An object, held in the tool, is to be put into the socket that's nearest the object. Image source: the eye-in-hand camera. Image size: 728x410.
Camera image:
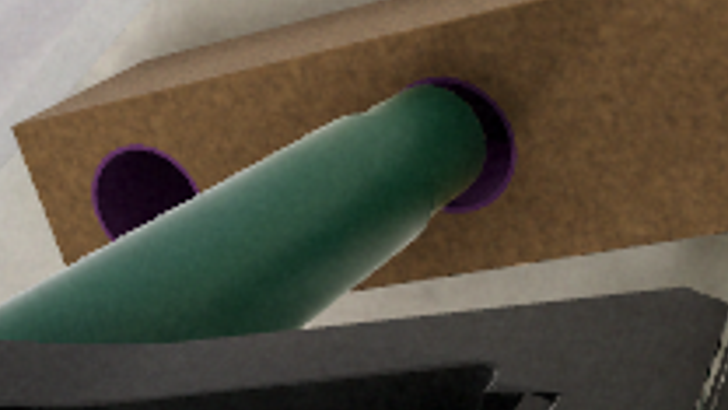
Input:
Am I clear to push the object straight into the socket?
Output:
No. Tilt the object's tail end 5° right, pivoting on its leading end. Move the object 1 mm right and 2 mm down in the image. Then guide it straight in.
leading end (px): [433, 140]
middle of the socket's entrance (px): [447, 145]
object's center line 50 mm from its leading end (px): [252, 260]
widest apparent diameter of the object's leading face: 117 px
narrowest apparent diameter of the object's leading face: 99 px
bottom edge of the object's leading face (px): [433, 195]
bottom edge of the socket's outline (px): [448, 207]
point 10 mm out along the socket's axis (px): [424, 167]
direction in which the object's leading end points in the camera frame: [0.40, -0.25, 0.88]
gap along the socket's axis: 3 mm
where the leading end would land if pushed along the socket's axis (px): [440, 134]
